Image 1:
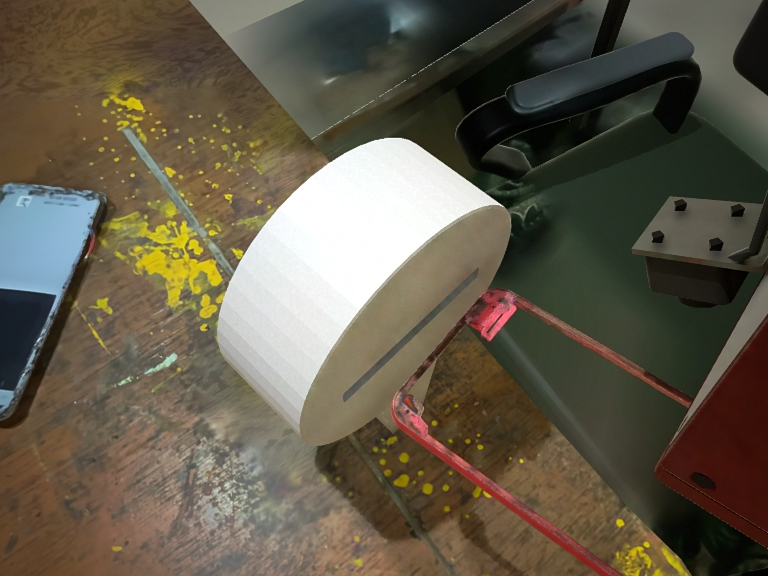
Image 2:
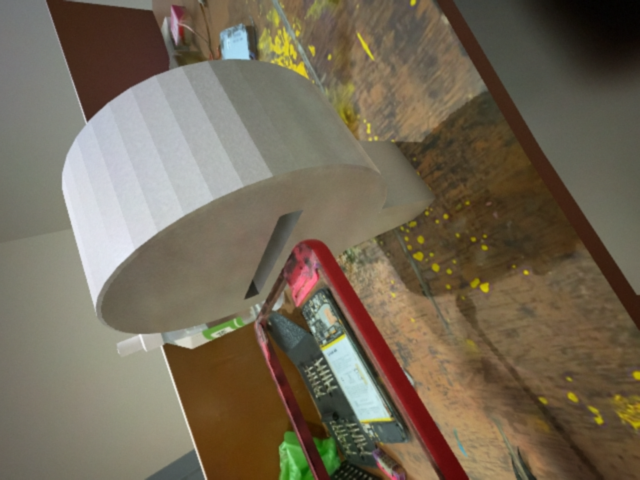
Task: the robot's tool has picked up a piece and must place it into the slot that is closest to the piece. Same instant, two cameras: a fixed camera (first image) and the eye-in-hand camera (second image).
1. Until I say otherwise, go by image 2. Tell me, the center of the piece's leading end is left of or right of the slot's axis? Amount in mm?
0.3 mm left
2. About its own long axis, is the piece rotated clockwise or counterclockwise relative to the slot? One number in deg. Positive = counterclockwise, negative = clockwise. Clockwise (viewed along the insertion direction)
-5
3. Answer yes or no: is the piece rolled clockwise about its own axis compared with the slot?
yes
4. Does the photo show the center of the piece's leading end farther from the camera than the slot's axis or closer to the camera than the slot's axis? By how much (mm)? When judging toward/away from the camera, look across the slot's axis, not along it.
3.2 mm closer
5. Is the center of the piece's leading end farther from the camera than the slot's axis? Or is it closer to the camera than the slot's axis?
closer
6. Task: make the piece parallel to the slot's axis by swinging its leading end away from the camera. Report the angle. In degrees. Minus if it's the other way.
-7
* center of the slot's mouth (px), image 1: (414, 331)
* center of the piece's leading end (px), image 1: (440, 343)
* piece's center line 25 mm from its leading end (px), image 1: (494, 378)
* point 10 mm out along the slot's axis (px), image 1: (432, 347)
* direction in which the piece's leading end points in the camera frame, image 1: [-0.78, -0.50, 0.37]
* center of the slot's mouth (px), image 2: (266, 264)
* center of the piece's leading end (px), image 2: (276, 286)
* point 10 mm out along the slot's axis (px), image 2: (276, 285)
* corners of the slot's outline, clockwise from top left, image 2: (280, 215), (303, 209), (259, 294), (243, 300)
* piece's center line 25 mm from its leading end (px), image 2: (304, 343)
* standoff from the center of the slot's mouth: 11.3 mm
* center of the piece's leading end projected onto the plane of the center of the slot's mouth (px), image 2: (265, 263)
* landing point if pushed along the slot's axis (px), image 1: (419, 325)
